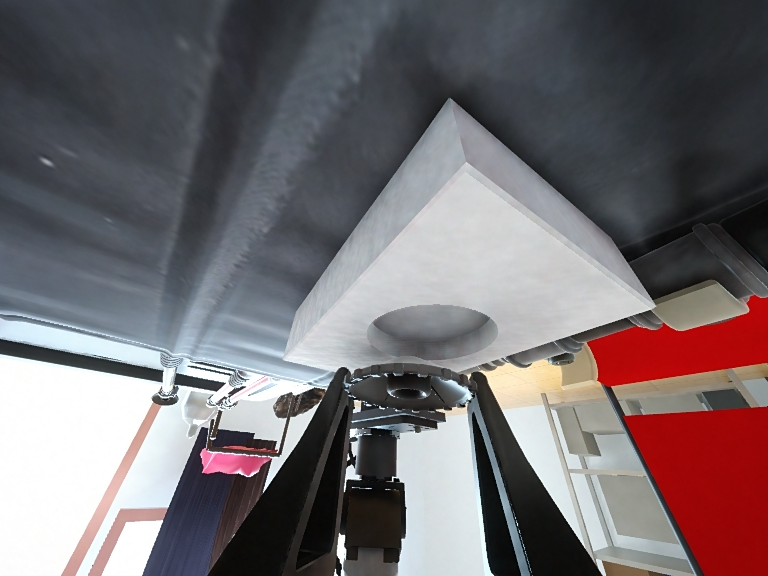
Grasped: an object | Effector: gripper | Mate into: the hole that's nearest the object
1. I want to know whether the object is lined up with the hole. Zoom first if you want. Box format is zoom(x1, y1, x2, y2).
zoom(320, 230, 630, 540)
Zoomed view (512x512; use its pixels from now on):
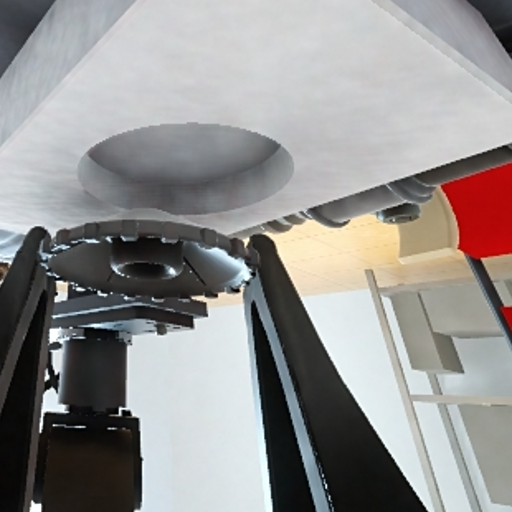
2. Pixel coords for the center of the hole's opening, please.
(181, 178)
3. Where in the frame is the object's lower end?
(147, 216)
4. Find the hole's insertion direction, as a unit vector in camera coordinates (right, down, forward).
[0.05, -0.81, 0.58]
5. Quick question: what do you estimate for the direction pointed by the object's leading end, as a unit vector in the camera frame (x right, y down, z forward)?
[0.07, -0.79, 0.61]
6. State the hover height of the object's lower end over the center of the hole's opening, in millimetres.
1.2 mm
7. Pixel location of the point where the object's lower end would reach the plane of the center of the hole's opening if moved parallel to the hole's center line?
(147, 211)
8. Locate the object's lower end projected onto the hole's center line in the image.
(181, 183)
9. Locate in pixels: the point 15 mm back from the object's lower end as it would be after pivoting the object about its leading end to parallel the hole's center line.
(147, 276)
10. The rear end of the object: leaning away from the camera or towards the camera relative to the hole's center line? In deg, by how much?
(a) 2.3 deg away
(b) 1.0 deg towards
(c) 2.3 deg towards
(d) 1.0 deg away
c
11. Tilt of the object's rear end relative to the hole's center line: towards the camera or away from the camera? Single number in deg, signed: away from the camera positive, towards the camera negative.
-2.3
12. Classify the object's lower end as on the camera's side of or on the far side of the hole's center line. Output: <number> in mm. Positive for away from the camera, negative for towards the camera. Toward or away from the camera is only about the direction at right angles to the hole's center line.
20.6
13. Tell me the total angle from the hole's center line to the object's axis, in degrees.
2.6 deg
